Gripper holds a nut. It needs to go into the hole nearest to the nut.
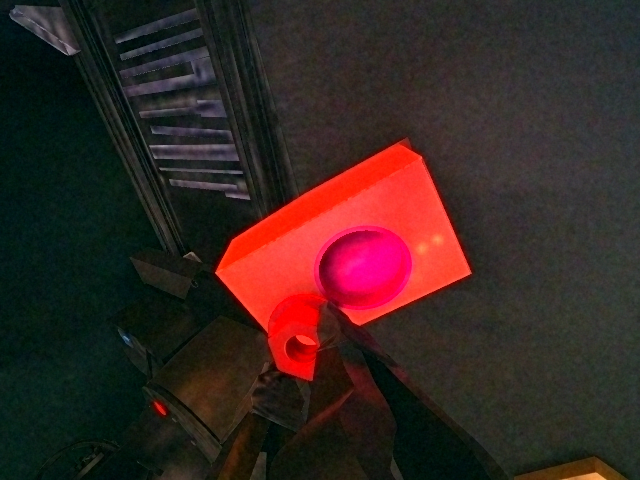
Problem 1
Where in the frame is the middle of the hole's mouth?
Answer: (362, 270)

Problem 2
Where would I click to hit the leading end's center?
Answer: (308, 331)

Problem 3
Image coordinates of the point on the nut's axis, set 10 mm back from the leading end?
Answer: (303, 345)

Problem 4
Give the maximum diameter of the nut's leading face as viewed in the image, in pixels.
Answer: 82

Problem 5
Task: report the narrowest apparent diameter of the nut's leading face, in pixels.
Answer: 71

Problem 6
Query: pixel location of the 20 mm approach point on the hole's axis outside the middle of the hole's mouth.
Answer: (371, 298)

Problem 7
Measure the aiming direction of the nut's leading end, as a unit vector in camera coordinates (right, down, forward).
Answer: [0.17, -0.24, 0.95]

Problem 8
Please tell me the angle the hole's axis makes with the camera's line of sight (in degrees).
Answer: 33.0

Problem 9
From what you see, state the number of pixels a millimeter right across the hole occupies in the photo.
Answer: 2.3

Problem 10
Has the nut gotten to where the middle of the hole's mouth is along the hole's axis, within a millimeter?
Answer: No

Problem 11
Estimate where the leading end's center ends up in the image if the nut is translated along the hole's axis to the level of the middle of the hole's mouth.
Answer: (308, 310)

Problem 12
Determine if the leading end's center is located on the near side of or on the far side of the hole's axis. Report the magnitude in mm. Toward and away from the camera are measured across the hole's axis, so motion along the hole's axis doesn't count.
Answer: 17.5 mm to the far side

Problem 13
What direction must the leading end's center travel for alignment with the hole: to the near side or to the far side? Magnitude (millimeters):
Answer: 17.5 mm to the near side

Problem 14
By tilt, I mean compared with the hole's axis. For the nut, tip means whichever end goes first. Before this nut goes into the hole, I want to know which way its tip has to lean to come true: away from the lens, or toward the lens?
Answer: Toward the lens

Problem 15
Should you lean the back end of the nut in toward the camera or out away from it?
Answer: away

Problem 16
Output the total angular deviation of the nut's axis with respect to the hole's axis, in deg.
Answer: 16.2
